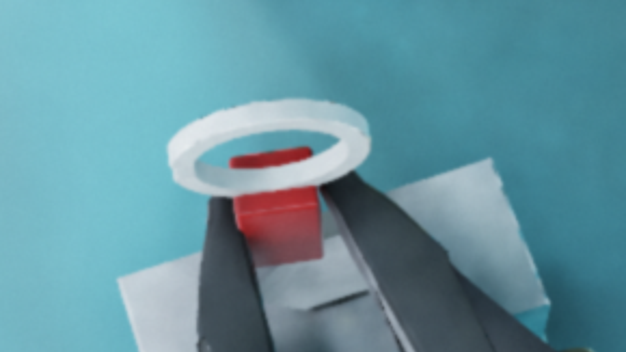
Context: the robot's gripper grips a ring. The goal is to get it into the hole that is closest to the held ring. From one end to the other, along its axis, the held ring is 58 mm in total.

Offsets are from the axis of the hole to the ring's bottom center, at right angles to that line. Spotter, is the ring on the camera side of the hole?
No
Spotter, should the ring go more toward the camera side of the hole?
Yes
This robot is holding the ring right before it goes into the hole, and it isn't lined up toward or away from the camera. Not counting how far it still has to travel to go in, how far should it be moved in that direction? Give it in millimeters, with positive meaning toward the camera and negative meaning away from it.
+6.3 mm
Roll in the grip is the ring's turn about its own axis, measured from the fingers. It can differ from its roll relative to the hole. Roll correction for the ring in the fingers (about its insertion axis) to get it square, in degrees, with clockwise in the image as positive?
-12.1°
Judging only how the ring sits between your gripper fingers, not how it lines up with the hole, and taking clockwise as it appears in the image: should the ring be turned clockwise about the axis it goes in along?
No
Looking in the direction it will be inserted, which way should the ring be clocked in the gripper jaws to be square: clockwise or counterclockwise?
Counterclockwise
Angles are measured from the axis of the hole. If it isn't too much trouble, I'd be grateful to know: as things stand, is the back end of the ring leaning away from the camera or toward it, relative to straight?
Toward
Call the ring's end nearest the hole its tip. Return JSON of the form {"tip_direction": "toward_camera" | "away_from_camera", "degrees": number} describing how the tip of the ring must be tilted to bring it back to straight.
{"tip_direction": "toward_camera", "degrees": 1.5}
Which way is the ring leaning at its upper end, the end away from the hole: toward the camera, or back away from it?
Toward the camera
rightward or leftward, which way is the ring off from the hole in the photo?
leftward
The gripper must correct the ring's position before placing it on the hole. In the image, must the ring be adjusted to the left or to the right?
To the right
